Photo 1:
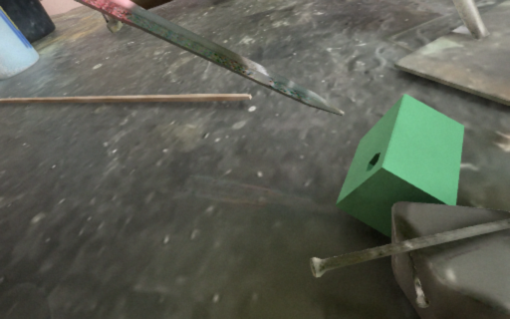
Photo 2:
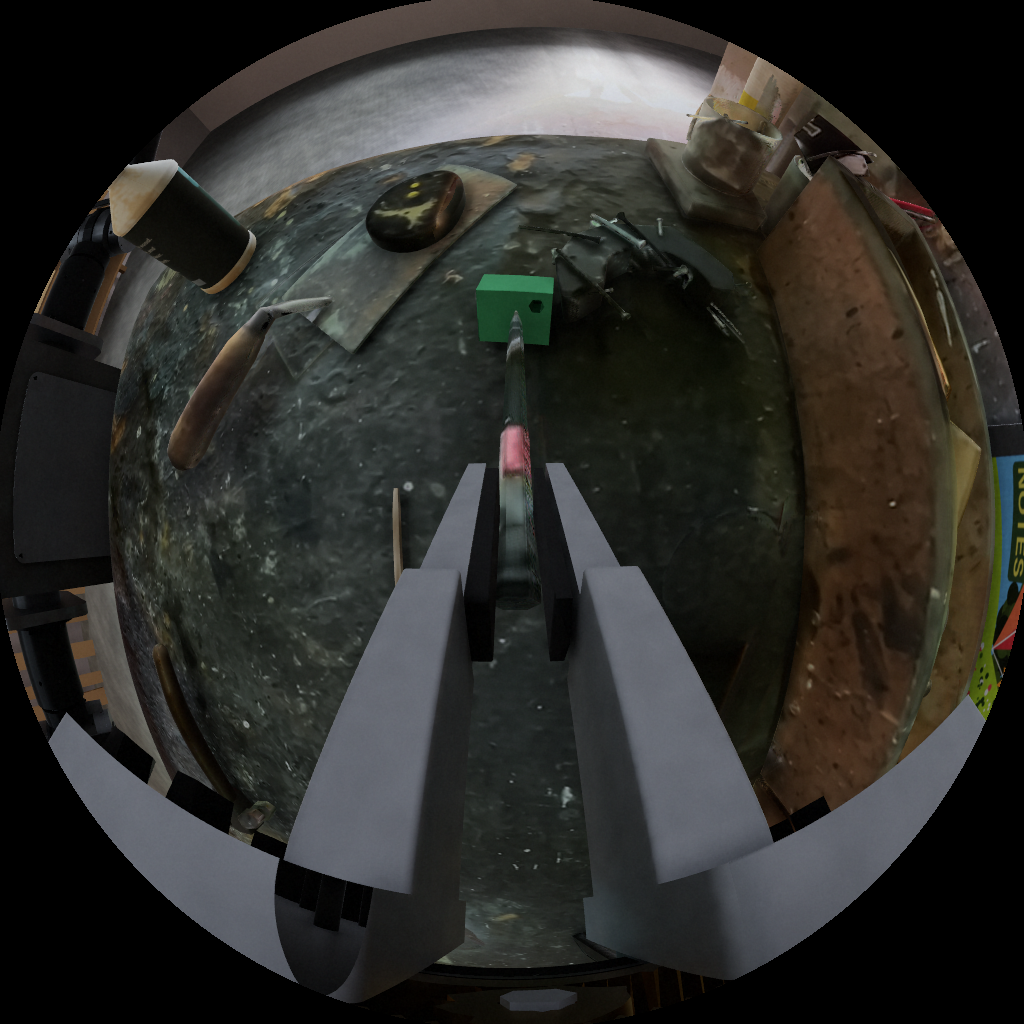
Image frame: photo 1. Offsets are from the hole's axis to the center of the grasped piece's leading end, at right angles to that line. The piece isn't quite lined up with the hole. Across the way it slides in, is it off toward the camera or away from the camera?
away
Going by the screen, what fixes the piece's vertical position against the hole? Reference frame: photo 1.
Bring it lower
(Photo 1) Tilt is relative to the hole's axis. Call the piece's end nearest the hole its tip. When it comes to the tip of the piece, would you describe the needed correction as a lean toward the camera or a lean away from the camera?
Toward
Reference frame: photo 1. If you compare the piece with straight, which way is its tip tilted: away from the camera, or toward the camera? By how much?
Away from the camera, 4 degrees
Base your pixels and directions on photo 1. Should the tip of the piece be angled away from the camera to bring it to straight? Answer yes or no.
no
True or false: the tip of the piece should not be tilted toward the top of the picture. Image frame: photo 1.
True
